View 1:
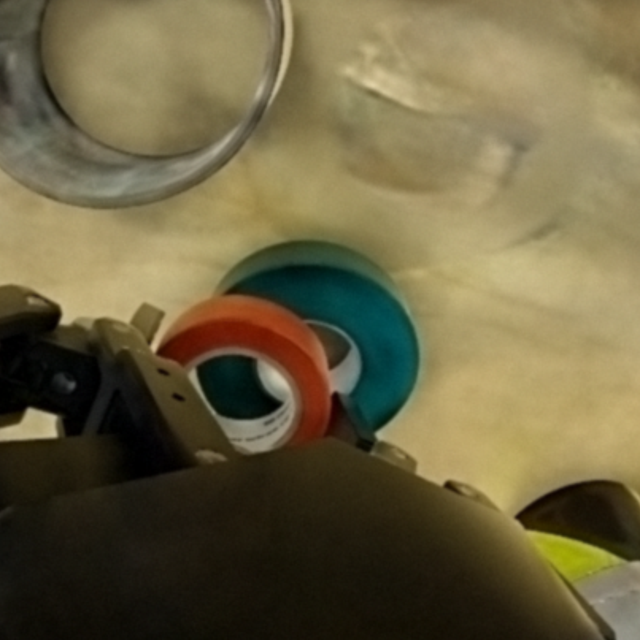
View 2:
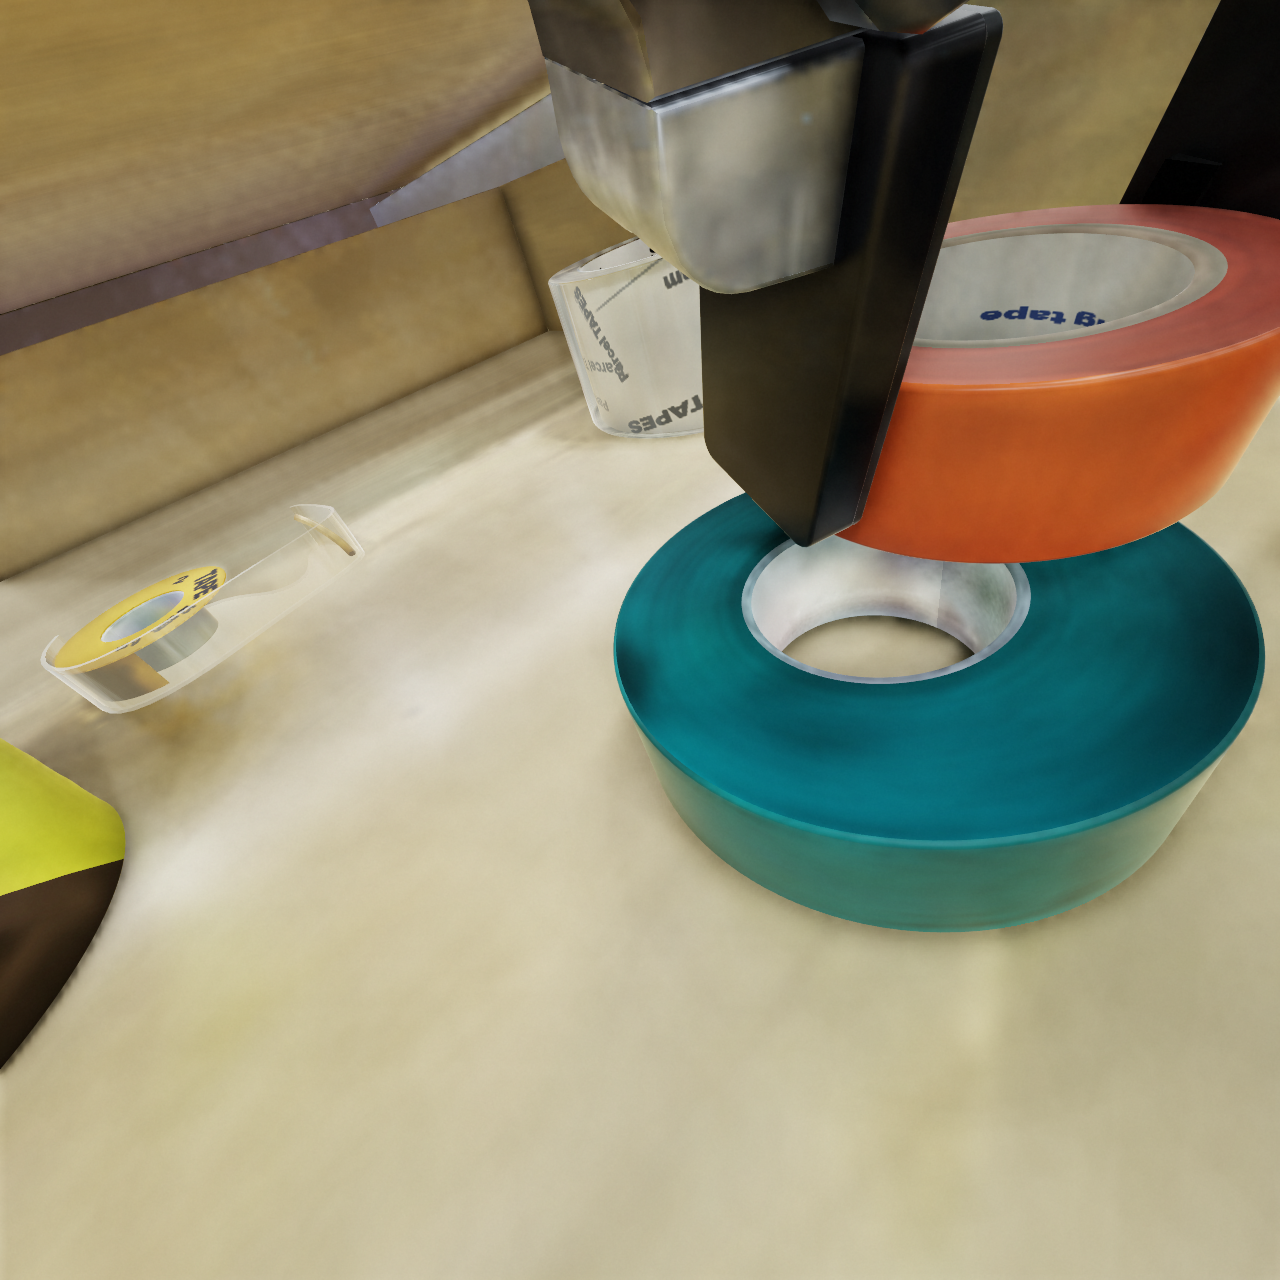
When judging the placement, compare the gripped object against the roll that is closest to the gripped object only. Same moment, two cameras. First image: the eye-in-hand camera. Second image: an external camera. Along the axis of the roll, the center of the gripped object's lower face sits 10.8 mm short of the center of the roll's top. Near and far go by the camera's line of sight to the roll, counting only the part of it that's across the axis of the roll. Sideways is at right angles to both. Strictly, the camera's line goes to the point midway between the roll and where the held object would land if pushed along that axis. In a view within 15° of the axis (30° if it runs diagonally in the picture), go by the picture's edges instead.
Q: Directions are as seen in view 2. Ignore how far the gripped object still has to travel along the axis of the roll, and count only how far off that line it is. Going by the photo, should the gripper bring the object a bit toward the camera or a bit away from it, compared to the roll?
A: A bit toward the camera, 17.8 mm.
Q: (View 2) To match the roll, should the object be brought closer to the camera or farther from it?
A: Closer
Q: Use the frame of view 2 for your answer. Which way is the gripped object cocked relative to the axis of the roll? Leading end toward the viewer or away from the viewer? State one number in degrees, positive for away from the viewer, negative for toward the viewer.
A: 3
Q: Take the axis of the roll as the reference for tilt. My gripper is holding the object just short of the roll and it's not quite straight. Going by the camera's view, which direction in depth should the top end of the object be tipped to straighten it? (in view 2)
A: Away from the camera
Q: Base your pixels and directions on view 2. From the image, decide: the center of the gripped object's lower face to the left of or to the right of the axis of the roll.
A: Right
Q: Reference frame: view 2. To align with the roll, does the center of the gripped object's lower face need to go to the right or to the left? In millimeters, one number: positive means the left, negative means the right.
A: 9.9
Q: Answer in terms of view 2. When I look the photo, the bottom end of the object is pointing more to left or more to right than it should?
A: left
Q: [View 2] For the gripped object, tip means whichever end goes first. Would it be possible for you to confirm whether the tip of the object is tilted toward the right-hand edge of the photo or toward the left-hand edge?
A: It is tilted toward the left-hand edge.
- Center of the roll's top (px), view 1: (307, 368)
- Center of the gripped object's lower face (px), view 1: (241, 374)
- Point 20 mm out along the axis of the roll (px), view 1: (306, 405)
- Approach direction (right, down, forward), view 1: [0.04, -0.55, 0.84]
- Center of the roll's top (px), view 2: (872, 584)
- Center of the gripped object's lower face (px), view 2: (965, 438)
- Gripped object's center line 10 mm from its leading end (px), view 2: (982, 360)
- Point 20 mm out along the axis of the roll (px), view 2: (873, 440)
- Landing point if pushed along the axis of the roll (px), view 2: (957, 510)
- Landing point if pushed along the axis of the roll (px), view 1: (244, 356)
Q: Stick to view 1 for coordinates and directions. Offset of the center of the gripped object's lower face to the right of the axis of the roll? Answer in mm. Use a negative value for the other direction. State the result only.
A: -20.3
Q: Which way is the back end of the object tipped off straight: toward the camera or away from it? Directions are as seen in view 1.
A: The back end is tipped toward the camera.
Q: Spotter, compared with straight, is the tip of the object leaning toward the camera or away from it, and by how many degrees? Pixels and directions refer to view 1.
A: Away from the camera, 6°
